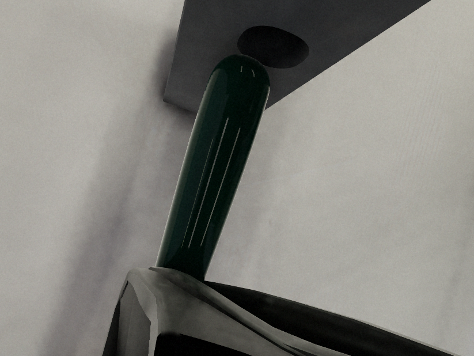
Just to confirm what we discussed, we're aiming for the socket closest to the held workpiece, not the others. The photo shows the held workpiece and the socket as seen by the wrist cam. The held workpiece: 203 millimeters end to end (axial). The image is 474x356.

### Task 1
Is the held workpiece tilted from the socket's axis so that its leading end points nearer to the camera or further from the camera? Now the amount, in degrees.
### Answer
3 degrees nearer
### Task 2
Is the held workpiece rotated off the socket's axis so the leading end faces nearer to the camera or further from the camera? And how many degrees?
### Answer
3 degrees nearer
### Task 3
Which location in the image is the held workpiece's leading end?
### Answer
(247, 59)
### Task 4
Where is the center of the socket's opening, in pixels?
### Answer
(271, 49)
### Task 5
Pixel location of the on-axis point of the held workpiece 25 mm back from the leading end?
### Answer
(216, 155)
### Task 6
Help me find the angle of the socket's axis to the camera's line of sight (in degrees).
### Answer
56
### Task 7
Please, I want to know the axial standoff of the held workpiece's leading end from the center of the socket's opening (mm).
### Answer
2.7
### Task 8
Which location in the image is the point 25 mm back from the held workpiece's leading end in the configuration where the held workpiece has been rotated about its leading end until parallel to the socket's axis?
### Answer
(221, 155)
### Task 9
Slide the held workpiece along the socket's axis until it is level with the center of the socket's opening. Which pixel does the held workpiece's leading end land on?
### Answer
(250, 49)
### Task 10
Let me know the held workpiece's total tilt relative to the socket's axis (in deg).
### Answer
4
